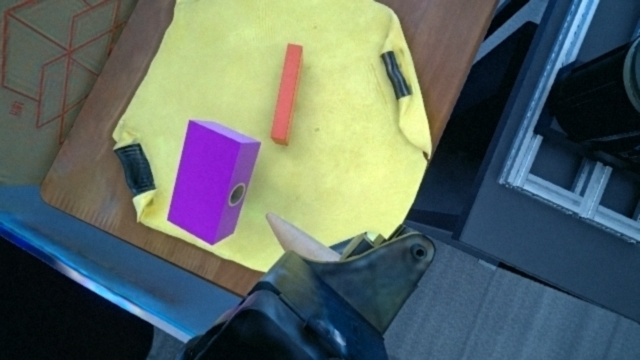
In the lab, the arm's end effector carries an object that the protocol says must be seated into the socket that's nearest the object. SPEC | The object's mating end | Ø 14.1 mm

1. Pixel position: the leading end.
(267, 213)
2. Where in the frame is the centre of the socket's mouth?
(237, 194)
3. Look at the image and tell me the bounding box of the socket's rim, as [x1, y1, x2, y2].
[230, 185, 243, 204]
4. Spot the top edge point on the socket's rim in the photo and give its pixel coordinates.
(242, 185)
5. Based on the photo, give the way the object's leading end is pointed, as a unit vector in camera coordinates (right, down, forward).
[-0.70, -0.63, 0.33]
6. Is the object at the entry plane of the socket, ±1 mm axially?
no
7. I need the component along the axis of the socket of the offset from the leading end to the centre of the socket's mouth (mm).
27.5 mm
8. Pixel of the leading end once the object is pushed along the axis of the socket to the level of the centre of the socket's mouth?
(233, 196)
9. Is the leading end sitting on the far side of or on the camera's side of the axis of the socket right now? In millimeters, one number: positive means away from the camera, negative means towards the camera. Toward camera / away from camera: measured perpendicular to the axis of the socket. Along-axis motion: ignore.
-3.7
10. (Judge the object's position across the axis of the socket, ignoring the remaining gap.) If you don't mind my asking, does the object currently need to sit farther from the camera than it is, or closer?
farther
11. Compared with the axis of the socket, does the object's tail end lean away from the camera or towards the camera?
towards
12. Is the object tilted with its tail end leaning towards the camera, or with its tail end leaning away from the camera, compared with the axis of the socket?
towards
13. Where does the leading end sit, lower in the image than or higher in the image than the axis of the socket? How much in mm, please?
lower, 2.4 mm
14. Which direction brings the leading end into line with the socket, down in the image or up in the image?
up
